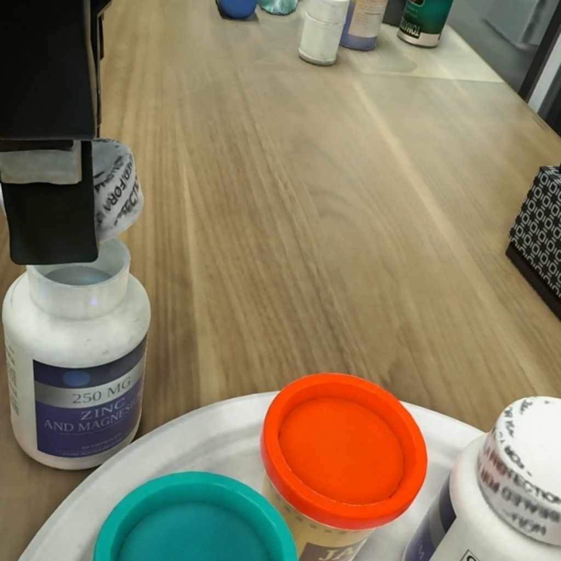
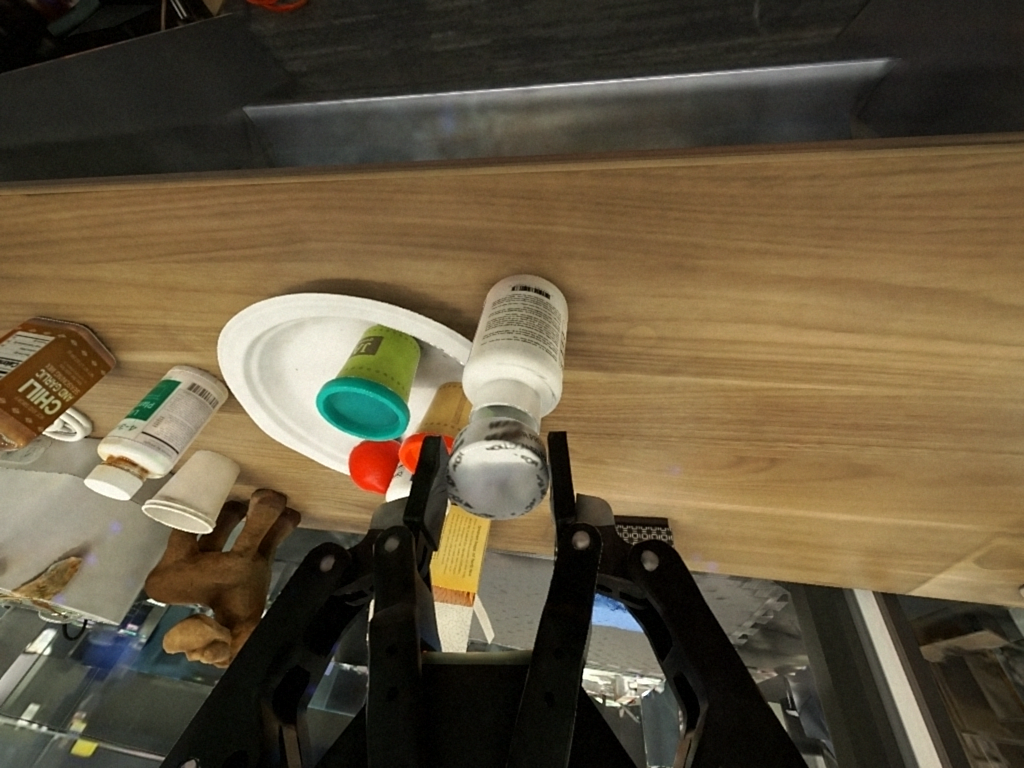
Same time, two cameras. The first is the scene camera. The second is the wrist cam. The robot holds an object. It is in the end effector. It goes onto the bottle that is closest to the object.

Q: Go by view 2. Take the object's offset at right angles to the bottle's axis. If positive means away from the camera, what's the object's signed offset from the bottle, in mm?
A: +0.6 mm

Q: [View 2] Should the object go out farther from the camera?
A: No

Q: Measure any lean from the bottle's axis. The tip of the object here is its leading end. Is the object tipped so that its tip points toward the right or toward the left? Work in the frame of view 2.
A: Its tip points toward the left.

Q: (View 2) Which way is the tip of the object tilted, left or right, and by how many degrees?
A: Left, 3 degrees

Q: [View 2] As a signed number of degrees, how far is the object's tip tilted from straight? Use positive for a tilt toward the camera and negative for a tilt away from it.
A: -19°
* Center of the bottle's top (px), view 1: (79, 255)
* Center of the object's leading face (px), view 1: (81, 219)
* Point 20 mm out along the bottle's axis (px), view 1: (79, 201)
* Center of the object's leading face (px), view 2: (499, 453)
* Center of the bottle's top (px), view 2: (504, 425)
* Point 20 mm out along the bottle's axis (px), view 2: (496, 466)
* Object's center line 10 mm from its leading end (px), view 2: (497, 470)
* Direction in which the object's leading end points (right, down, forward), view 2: [0.03, -0.50, 0.87]
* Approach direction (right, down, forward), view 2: [0.14, -0.74, 0.66]
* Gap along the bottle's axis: 13.4 mm
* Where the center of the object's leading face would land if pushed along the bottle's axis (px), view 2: (504, 426)
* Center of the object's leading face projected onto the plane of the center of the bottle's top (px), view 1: (81, 255)

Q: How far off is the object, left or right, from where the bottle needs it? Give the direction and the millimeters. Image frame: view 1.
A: 0.6 mm right
